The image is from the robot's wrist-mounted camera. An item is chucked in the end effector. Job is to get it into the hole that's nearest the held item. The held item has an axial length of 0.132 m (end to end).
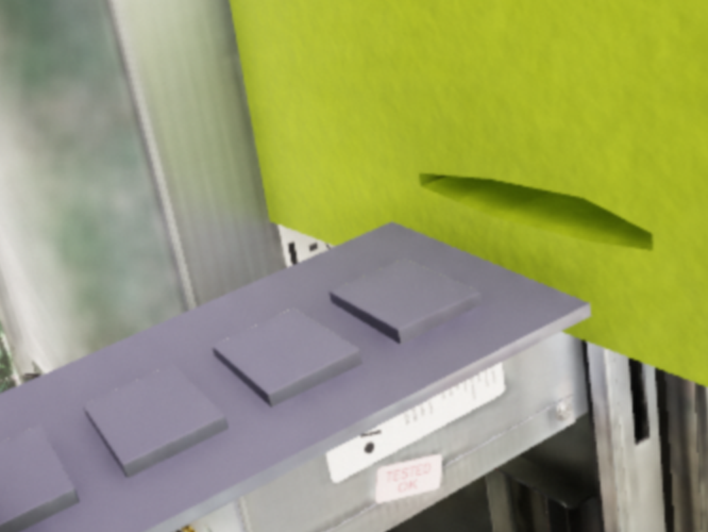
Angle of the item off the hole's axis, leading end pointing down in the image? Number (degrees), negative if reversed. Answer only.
-1

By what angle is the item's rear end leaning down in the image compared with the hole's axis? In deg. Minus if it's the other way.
1

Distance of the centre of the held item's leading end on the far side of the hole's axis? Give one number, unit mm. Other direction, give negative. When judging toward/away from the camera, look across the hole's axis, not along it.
3

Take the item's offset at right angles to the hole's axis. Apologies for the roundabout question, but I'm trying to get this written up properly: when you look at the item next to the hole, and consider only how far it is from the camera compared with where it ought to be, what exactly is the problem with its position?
It's too far from the camera

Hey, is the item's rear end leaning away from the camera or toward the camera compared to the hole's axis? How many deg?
6 degrees away

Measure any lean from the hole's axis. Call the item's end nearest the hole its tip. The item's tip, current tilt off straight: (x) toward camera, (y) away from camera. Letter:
x

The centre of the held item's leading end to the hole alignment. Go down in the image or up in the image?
Up

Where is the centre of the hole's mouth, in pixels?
[519, 204]

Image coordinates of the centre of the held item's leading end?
[477, 261]

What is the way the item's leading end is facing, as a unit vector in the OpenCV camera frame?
[0.89, -0.37, 0.28]

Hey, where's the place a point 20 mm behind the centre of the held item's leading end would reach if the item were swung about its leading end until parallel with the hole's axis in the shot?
[319, 332]

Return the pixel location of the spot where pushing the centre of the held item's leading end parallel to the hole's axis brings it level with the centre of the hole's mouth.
[517, 244]
